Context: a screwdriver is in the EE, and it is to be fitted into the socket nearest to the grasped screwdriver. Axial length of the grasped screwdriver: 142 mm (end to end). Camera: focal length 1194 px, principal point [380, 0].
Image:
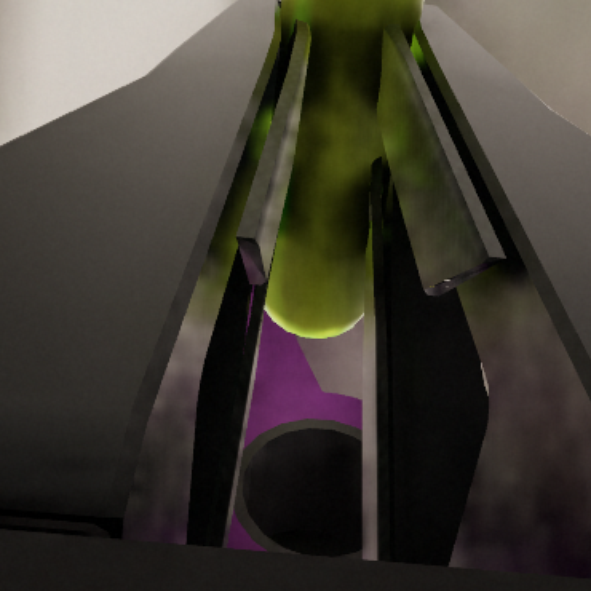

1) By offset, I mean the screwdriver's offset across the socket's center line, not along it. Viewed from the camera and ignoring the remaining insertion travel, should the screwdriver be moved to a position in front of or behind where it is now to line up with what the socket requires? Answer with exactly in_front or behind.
in_front

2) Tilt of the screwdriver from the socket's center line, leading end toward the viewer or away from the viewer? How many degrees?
0.4° away

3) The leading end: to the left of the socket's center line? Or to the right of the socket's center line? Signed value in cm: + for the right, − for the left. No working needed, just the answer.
-0.31

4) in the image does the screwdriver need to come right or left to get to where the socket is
right

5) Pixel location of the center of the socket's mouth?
[319, 490]

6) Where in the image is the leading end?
[313, 314]

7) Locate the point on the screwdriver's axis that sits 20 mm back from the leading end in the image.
[332, 160]

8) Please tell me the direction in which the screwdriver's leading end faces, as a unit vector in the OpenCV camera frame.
[-0.12, 0.87, 0.48]

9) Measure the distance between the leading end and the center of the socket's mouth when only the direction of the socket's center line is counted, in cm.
1.81

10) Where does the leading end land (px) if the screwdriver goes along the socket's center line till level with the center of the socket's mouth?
[298, 435]

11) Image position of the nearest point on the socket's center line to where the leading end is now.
[337, 366]

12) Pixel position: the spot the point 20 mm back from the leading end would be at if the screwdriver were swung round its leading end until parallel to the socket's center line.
[332, 159]
